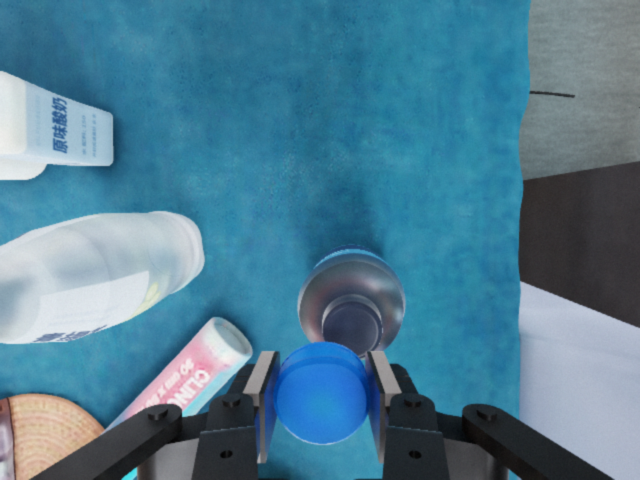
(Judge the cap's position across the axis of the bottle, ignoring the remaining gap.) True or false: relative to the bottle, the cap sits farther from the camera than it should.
True

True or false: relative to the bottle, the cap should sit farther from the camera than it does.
False

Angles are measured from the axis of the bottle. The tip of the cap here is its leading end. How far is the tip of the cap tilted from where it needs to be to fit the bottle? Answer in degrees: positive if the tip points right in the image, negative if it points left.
-3°

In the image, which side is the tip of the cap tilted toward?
Left

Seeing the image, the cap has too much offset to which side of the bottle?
The left
